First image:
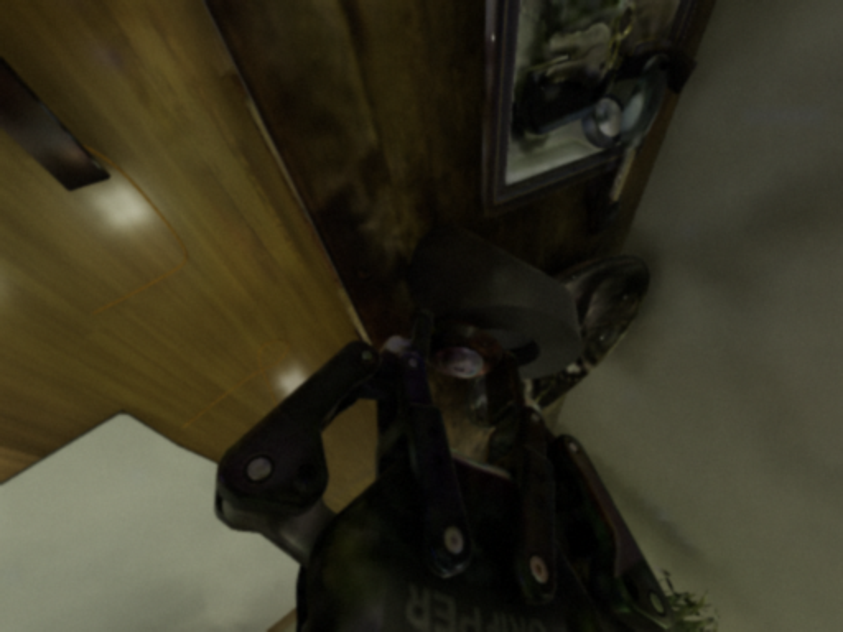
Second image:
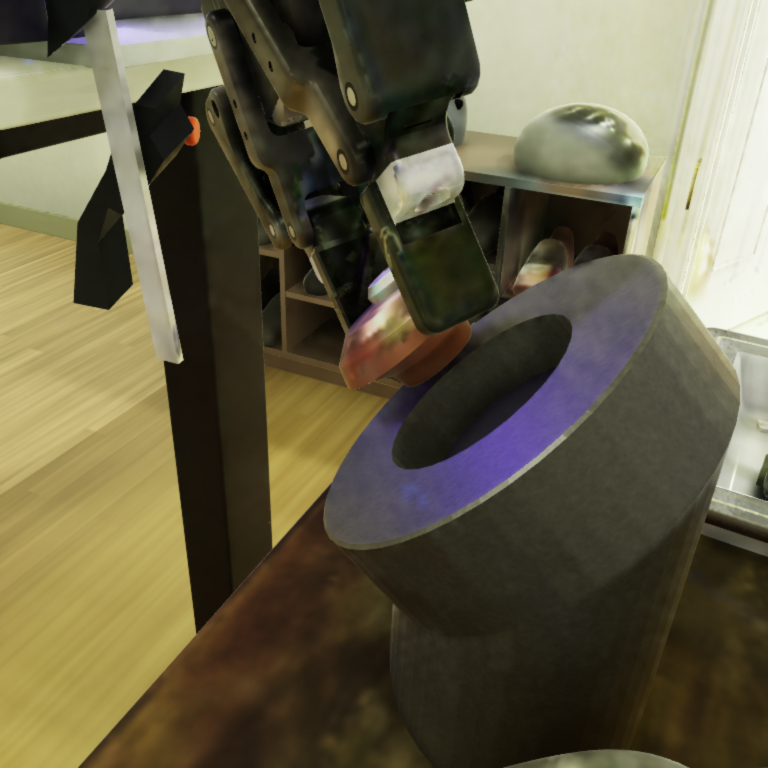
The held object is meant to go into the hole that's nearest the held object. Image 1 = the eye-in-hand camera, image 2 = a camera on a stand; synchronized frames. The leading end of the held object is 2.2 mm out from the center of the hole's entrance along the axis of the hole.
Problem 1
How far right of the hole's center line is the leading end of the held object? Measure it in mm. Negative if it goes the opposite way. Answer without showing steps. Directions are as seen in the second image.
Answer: -2.3
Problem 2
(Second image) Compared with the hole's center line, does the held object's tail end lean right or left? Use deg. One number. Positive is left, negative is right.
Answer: 1
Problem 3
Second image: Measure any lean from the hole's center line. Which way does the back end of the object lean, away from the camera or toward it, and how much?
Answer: Away from the camera, 3 degrees.
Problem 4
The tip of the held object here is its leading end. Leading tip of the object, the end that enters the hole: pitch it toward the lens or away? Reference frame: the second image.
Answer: Away
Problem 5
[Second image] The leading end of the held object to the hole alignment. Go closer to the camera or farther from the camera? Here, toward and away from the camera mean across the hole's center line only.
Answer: closer
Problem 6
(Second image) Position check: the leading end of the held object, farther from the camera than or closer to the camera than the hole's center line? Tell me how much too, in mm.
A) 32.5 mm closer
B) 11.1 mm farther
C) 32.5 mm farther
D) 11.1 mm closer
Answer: C
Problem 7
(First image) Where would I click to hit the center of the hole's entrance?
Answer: x=496, y=350
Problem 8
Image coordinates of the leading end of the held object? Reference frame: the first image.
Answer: x=461, y=331
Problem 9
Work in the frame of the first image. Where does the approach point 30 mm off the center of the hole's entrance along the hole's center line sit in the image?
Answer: x=494, y=396
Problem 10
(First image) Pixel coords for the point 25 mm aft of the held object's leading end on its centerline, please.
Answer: x=454, y=369
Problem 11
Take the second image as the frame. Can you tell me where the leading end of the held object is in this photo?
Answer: x=440, y=359
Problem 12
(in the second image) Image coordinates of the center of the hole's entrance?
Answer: x=477, y=388
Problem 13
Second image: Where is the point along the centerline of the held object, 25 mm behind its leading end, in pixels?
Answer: x=380, y=291
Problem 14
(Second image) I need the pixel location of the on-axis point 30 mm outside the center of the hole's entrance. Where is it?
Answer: x=395, y=292
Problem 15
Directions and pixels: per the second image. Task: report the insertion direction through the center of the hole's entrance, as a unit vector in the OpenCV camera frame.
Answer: [0.64, 0.73, 0.25]
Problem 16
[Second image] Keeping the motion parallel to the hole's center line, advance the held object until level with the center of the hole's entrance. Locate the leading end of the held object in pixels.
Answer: x=445, y=364
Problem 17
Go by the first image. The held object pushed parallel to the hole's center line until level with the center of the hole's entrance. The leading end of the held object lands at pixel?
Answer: x=461, y=327
